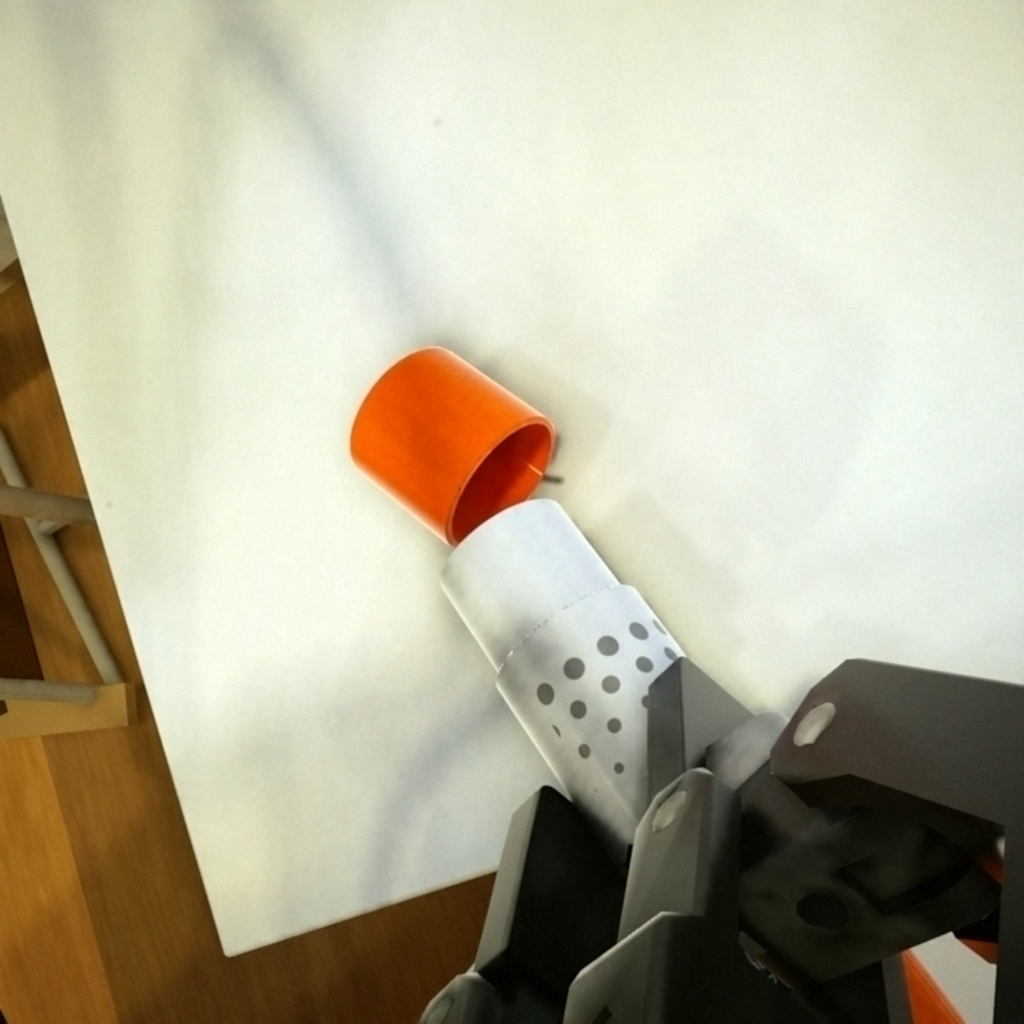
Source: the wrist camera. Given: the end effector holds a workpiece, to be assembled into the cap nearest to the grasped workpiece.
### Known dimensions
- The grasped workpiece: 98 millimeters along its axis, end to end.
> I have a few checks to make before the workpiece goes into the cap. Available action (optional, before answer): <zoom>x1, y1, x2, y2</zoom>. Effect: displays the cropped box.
<zoom>300, 270, 850, 820</zoom>
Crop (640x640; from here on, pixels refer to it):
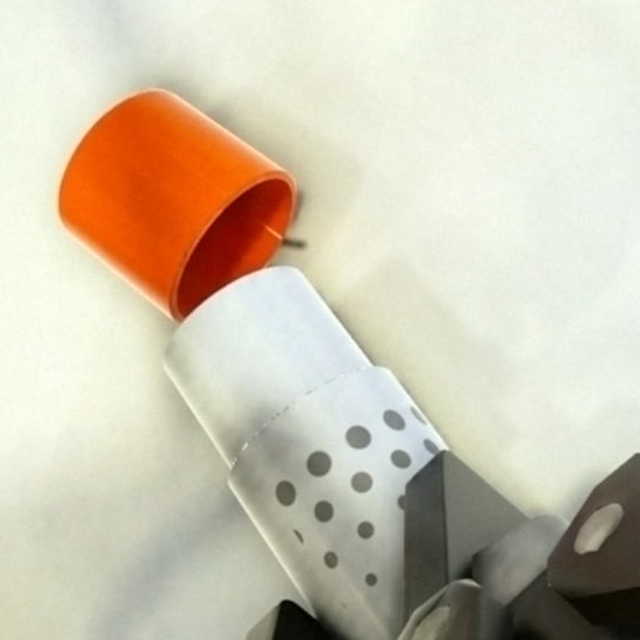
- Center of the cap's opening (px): (235, 250)
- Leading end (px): (234, 323)
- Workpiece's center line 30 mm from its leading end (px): (356, 494)
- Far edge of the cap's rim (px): (260, 271)
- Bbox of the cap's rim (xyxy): [176, 178, 292, 319]
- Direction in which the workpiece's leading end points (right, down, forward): [-0.54, -0.73, 0.42]
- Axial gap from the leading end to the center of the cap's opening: 8 mm
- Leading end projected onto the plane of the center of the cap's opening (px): (194, 291)
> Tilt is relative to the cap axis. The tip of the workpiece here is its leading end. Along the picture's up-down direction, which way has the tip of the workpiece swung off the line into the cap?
Upward
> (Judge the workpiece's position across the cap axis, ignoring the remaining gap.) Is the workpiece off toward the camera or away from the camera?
toward the camera
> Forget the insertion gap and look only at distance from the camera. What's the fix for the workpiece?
Move it away from the camera.
